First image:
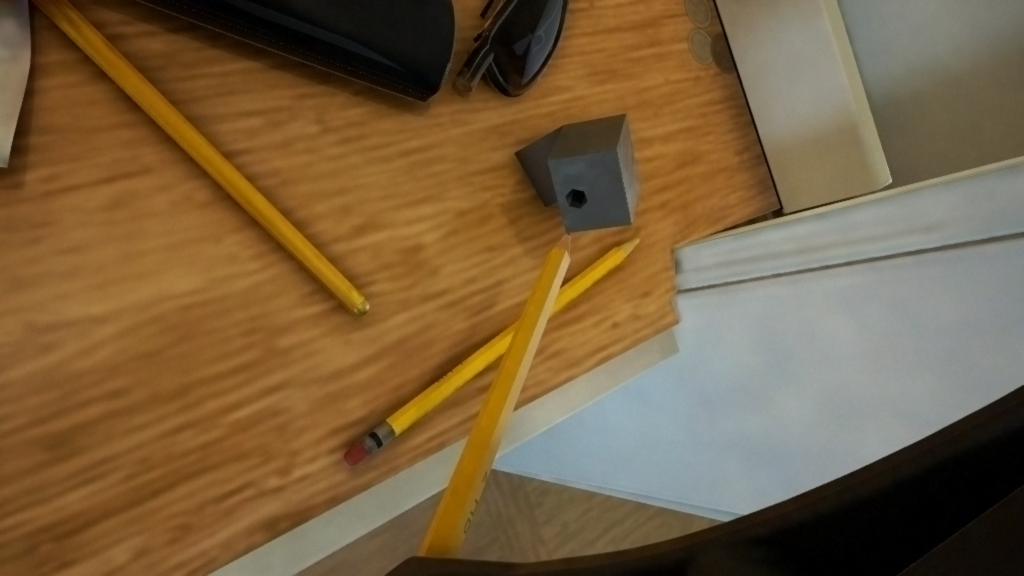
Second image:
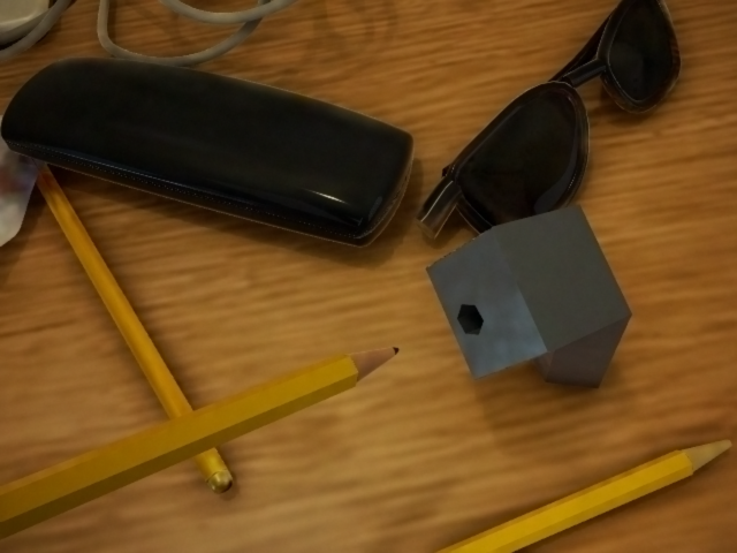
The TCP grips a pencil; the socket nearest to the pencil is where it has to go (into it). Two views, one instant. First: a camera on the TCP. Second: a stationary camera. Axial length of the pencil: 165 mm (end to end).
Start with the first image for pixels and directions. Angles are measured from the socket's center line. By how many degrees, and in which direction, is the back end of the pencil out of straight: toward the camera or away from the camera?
2°, away from the camera
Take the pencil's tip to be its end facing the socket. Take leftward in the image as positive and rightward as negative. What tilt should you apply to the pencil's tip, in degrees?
2°
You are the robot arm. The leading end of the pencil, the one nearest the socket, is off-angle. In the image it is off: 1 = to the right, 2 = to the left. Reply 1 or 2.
1
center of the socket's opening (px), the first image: [576, 198]
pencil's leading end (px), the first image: [568, 234]
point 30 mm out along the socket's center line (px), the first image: [562, 238]
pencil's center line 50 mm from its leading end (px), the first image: [531, 324]
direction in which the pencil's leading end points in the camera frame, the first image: [0.28, -0.58, 0.77]
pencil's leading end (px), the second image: [398, 349]
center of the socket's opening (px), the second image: [470, 319]
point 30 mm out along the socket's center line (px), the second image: [380, 353]
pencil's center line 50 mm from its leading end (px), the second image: [192, 433]
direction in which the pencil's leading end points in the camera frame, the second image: [0.77, -0.24, 0.59]
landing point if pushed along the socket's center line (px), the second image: [474, 320]
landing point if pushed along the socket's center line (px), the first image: [580, 199]
